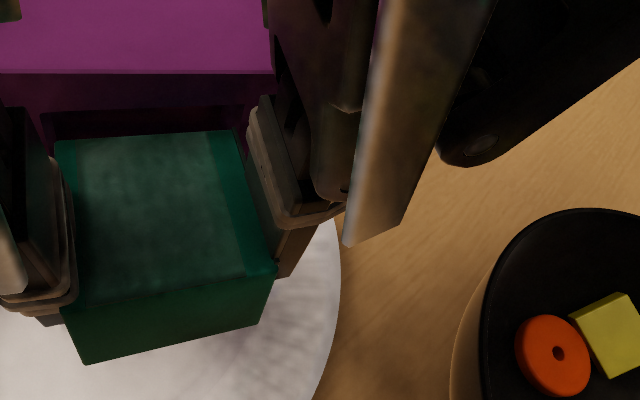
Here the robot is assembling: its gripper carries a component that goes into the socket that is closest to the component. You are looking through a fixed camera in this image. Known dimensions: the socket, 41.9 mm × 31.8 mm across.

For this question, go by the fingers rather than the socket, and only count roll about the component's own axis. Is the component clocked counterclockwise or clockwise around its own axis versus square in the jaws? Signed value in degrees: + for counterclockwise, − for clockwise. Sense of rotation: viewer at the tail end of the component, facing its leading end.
-2

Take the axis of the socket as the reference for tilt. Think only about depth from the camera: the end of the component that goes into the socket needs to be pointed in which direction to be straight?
Toward the camera

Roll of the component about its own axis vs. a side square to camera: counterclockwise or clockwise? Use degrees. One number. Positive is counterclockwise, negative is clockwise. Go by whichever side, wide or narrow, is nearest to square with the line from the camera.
-4

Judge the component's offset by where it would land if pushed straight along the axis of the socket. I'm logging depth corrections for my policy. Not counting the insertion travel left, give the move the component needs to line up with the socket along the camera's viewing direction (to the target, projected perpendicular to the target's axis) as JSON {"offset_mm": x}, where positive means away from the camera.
{"offset_mm": -2.3}

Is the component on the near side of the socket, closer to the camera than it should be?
No

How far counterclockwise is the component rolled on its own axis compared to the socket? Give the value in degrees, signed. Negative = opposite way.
1

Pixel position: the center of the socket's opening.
(150, 153)

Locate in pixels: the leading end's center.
(152, 171)

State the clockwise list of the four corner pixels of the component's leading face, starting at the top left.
(51, 136), (235, 124), (225, 196), (74, 214)

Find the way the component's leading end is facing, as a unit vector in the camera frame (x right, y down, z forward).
[-0.33, -0.79, 0.52]

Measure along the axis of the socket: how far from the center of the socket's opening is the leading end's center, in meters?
0.0036 m

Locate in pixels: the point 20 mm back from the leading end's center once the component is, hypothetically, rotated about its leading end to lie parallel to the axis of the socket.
(165, 242)

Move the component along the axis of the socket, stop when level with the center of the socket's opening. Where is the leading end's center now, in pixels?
(150, 159)
